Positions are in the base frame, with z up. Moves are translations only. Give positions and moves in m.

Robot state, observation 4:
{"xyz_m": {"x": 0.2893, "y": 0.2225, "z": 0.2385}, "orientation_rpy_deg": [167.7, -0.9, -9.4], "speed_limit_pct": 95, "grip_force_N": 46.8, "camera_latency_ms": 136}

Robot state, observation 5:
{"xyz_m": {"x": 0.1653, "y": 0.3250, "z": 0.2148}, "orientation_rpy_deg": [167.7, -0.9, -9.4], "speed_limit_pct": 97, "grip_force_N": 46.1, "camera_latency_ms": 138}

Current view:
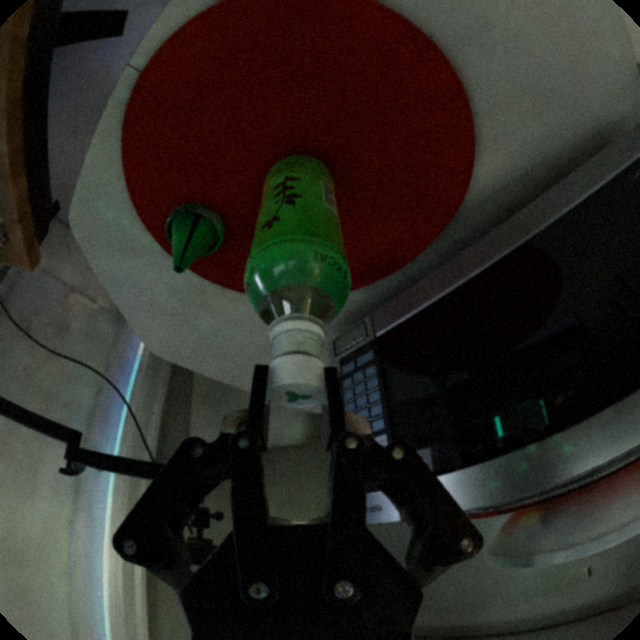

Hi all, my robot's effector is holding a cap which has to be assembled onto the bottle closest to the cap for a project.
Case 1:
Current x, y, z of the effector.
{"x": 0.1653, "y": 0.3250, "z": 0.2148}
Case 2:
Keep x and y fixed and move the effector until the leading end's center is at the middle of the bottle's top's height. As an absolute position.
{"x": 0.1653, "y": 0.3250, "z": 0.2128}
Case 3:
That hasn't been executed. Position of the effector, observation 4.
{"x": 0.2893, "y": 0.2225, "z": 0.2385}
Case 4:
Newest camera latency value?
138 ms
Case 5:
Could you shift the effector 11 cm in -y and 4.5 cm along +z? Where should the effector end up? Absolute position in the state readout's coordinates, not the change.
{"x": 0.1653, "y": 0.2150, "z": 0.2598}
